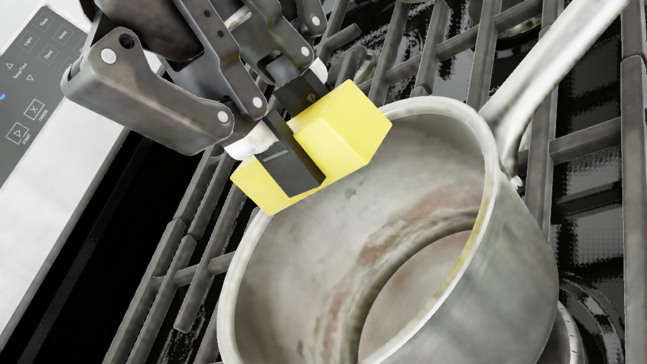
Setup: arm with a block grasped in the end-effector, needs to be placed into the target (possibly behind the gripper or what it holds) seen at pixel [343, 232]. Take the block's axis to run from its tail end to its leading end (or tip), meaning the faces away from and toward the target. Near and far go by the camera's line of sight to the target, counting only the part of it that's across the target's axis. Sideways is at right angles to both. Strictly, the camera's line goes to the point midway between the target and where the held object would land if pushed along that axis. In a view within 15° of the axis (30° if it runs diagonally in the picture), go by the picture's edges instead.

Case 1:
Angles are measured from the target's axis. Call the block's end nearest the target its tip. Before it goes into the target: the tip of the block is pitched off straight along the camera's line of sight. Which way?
Toward the lens

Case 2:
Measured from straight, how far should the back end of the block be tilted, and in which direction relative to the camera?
14°, toward the camera

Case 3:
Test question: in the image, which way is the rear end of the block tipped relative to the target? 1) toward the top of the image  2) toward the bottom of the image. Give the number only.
1

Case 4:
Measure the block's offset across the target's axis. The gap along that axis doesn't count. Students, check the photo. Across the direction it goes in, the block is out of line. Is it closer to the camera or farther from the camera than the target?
Farther

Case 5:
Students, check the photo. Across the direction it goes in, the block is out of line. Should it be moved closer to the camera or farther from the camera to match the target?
Closer

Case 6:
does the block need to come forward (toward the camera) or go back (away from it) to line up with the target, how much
forward, 22.6 mm

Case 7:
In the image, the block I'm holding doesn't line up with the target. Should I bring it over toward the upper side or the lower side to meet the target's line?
lower

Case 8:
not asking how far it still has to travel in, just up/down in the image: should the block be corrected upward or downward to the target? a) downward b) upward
a

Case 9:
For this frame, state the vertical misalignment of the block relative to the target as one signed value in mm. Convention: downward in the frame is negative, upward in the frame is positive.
+15.3 mm
